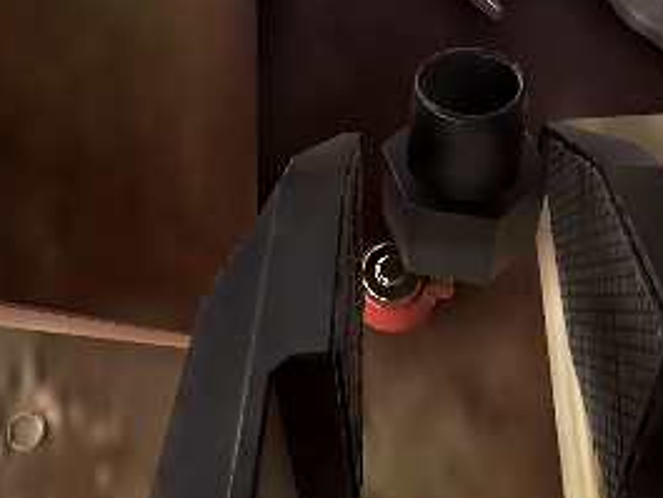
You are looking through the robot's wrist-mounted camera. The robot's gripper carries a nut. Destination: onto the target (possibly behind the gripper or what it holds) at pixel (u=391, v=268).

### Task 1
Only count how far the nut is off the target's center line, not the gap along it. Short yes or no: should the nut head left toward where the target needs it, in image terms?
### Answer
Yes
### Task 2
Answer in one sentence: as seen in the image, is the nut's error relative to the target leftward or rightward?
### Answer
Its error is rightward.
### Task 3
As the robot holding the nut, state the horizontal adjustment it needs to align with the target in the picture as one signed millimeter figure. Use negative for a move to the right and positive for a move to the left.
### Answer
+11.0 mm
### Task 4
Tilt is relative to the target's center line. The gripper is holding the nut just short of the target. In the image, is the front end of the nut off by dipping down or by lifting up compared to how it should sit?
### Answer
down
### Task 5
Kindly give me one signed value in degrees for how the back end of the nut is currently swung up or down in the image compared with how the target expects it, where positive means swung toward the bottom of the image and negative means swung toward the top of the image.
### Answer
-26°
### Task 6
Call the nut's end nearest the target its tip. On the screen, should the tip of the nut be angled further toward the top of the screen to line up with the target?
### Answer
Yes
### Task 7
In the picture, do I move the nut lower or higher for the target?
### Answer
Move it lower in the picture.
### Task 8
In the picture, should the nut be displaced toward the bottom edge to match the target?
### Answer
Yes
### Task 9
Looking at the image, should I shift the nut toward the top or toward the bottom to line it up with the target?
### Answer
Shift it toward the bottom of the image.
